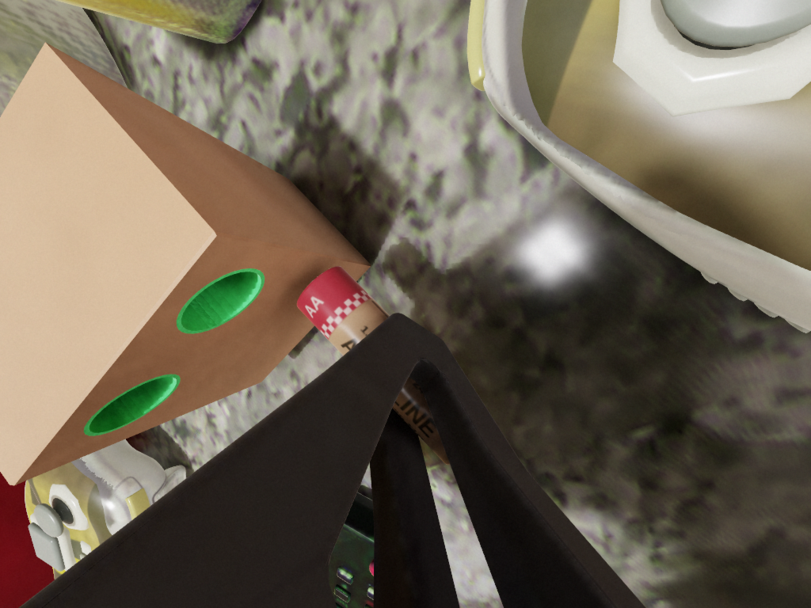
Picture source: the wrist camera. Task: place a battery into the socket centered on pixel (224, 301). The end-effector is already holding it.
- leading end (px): [316, 283]
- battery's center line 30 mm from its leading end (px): [404, 374]
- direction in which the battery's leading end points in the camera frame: [-0.70, -0.71, 0.10]
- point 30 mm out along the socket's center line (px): [328, 421]
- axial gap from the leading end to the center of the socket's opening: 3.7 mm
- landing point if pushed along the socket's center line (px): [306, 272]
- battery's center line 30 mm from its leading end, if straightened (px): [402, 376]
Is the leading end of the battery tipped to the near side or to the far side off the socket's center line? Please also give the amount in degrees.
near side, 1 degree
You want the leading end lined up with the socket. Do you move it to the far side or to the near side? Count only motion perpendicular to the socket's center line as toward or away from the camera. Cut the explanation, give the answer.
near side
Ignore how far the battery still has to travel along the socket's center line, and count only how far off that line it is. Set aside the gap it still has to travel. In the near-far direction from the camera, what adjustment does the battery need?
Move it nearer the camera.
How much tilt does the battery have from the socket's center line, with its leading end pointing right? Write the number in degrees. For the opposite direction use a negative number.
-1
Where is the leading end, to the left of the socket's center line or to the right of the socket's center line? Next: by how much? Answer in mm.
right, 16.6 mm
